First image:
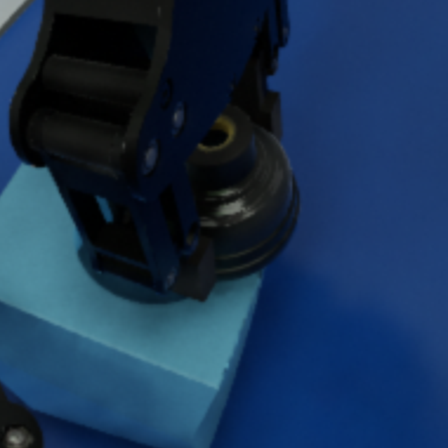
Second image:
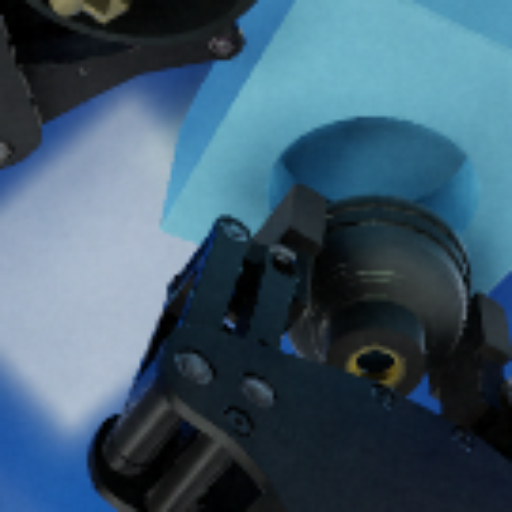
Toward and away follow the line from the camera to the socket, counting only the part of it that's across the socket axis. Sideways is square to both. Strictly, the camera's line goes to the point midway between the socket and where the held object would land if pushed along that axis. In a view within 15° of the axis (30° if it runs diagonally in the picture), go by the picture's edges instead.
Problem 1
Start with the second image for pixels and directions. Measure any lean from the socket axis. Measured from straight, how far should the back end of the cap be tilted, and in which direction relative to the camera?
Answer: 15°, away from the camera
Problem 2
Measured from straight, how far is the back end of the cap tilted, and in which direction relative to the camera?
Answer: 15°, toward the camera
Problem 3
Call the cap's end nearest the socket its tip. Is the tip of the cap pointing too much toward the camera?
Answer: No
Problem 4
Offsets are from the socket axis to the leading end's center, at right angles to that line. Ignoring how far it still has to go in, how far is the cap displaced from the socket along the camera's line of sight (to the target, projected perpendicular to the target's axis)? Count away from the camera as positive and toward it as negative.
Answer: +18.6 mm
